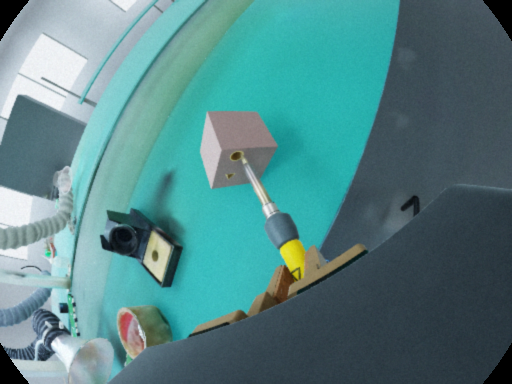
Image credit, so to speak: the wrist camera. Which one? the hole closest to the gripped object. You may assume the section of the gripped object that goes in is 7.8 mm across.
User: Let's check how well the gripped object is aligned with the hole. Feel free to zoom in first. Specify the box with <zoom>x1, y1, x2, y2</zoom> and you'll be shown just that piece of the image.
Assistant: <zoom>180, 120, 280, 220</zoom>
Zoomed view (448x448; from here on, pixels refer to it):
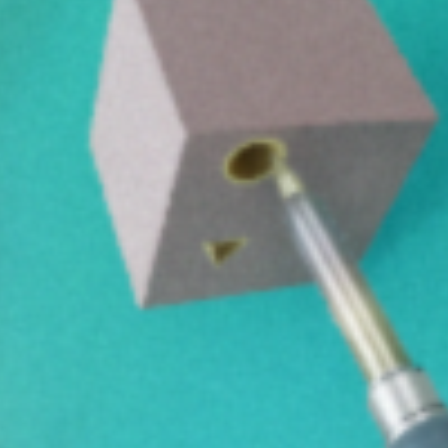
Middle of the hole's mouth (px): (254, 161)
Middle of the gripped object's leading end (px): (271, 152)
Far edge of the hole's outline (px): (261, 176)
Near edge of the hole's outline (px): (247, 145)
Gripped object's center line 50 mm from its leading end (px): (379, 353)
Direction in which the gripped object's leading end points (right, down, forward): [-0.39, -0.75, 0.54]
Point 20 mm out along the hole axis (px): (288, 242)
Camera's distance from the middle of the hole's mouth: 17.8 cm
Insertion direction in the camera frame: [-0.36, -0.83, 0.43]
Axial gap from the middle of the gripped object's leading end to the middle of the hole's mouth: 1.1 mm
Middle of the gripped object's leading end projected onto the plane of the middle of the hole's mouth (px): (270, 148)
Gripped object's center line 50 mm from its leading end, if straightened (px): (371, 376)
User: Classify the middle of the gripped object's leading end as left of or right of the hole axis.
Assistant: Right
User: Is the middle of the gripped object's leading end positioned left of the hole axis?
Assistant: No
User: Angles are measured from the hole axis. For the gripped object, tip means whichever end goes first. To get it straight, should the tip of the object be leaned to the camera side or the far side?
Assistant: Lean it 7° to the camera side.
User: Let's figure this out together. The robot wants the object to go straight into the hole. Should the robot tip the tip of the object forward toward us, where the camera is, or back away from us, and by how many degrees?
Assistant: Forward toward us, 7 degrees.
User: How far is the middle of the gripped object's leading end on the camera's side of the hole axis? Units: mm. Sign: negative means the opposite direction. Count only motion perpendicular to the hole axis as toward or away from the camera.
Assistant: 1.7
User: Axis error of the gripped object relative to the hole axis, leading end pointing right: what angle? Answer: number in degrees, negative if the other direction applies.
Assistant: -3
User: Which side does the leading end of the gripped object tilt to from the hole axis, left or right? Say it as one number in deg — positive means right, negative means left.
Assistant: -3
